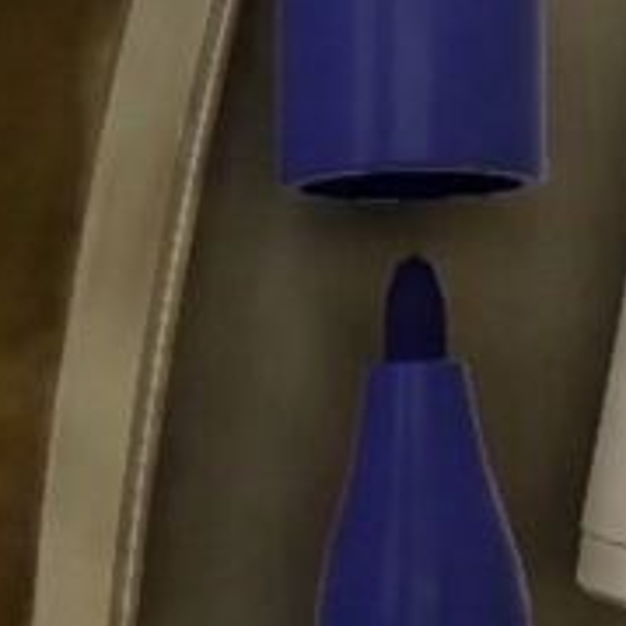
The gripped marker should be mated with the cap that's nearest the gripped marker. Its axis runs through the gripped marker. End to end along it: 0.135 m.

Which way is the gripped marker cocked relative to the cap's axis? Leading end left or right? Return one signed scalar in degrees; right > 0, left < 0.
0
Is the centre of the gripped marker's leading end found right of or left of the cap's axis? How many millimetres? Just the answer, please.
0 mm
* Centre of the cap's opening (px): x=411, y=185
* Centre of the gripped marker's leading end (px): x=413, y=252
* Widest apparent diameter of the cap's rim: 227 px
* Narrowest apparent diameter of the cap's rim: 27 px
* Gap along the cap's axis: 5 mm
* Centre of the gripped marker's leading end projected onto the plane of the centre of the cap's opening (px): x=412, y=182
